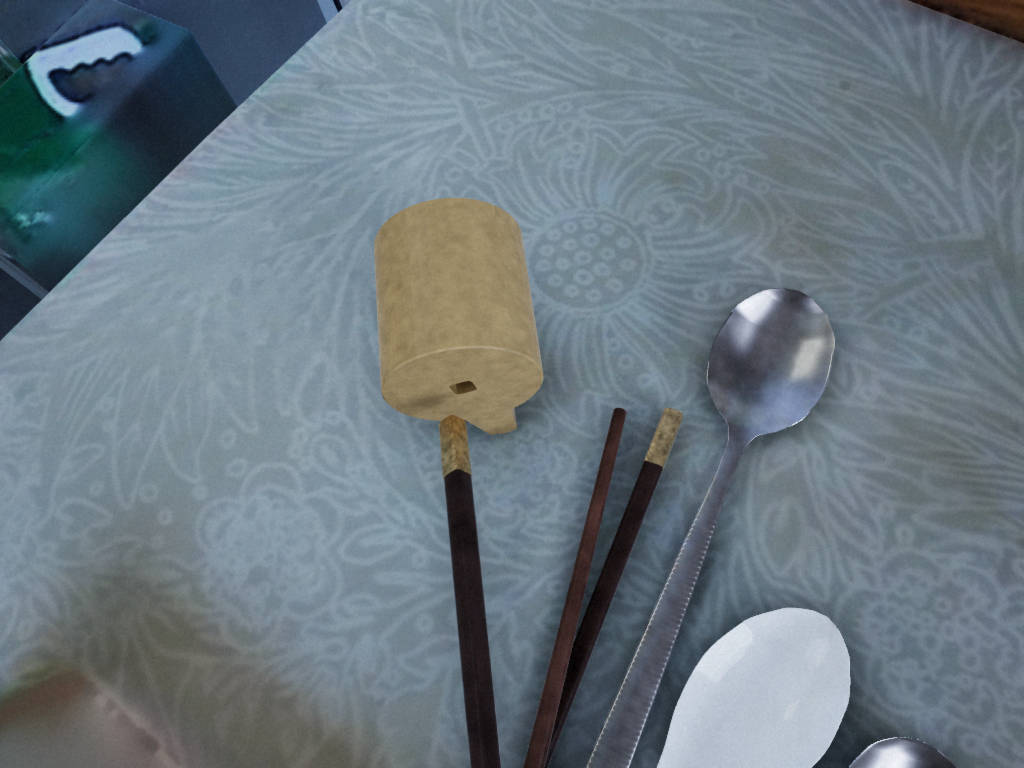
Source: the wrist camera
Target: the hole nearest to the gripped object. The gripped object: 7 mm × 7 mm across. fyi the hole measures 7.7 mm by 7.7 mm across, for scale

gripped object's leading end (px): [451, 420]
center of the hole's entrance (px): [463, 387]
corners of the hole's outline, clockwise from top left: [447, 385], [470, 380], [478, 389], [456, 395]
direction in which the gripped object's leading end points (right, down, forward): [-0.13, -0.75, 0.65]
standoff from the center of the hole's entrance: 9.9 mm
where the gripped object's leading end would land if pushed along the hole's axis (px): [449, 393]
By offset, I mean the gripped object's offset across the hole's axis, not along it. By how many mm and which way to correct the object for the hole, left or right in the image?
4.6 mm right
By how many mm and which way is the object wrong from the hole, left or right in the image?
4.6 mm left
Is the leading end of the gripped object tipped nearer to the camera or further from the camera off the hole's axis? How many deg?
further, 15°
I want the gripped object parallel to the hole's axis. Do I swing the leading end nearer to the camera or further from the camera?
nearer
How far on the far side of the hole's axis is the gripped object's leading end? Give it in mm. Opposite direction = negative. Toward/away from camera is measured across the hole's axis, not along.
3.1
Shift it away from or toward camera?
Toward
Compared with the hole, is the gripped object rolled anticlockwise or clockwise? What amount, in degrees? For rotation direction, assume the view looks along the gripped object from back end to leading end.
anticlockwise, 24°
